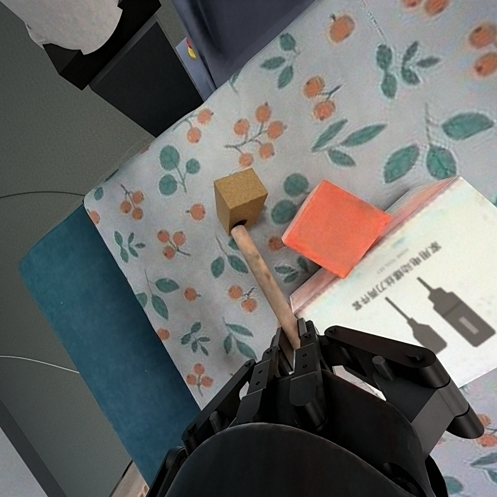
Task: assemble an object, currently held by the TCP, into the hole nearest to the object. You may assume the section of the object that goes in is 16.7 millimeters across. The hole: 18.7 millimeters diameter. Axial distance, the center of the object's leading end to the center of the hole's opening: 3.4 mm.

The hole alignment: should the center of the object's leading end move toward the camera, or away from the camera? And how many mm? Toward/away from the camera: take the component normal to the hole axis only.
Hard to tell from this view: probably between 2.0 mm away and 17.0 mm away. I'd look again from closer, or from another side.
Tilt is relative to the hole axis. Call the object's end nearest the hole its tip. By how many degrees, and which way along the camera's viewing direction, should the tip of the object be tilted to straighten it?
3° away from the camera
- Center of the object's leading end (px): (236, 227)
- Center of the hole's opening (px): (239, 224)
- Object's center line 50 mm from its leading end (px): (257, 266)
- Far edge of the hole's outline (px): (241, 226)
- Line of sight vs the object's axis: 73 degrees
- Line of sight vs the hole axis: 70 degrees
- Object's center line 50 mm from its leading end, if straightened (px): (258, 266)
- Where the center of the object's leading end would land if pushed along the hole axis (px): (234, 224)
